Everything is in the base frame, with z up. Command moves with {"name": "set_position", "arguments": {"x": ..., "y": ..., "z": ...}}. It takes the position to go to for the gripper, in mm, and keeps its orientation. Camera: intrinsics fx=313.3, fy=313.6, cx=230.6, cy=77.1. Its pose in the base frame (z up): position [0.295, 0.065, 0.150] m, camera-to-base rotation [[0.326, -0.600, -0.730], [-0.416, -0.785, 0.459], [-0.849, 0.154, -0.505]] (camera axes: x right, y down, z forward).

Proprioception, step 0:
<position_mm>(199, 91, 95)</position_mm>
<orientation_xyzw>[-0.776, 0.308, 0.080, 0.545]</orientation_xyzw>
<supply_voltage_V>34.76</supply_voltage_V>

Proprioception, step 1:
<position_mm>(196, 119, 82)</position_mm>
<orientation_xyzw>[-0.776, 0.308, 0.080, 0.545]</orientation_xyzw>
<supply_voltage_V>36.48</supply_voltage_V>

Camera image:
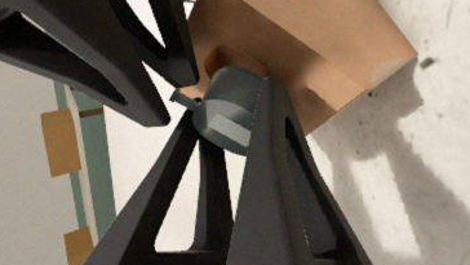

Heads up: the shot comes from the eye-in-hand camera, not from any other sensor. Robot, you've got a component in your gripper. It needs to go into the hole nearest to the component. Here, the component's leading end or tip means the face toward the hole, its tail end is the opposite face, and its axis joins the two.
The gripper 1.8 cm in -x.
{"name": "set_position", "arguments": {"x": 178, "y": 119, "z": 82}}
